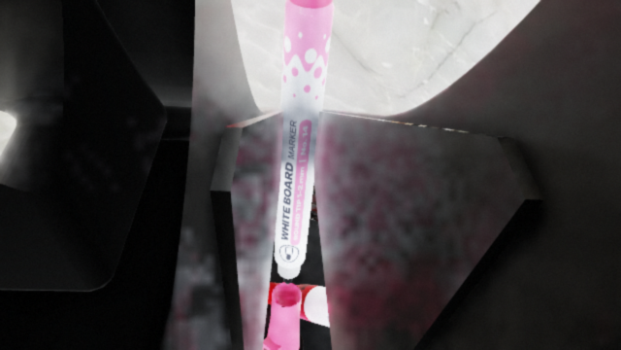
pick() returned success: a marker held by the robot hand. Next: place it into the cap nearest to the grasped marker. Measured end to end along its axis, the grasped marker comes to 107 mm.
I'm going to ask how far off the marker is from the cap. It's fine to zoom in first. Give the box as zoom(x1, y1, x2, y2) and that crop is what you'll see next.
zoom(220, 220, 340, 340)
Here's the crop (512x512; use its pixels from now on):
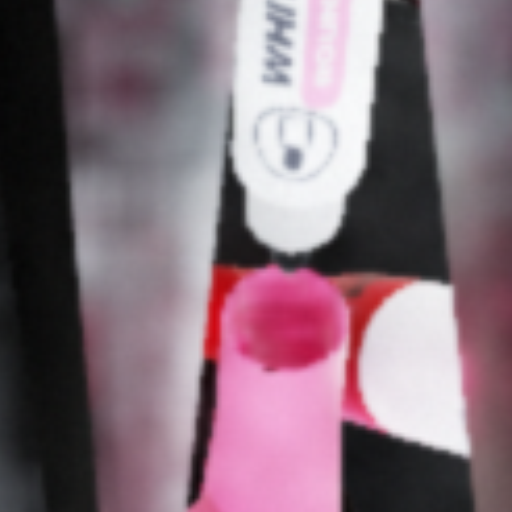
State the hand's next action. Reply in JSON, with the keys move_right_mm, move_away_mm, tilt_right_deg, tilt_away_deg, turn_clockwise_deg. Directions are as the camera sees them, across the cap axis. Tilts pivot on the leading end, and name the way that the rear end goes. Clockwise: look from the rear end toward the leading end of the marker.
{"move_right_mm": 0.1, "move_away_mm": -0.1, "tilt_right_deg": 0, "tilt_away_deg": 0, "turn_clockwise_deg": 0}
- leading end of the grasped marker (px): [289, 270]
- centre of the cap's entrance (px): [285, 317]
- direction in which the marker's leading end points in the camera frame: [-0.08, 0.73, 0.68]
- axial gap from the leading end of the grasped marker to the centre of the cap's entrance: 0.007 m
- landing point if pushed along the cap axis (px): [285, 317]
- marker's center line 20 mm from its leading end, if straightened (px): [301, 115]
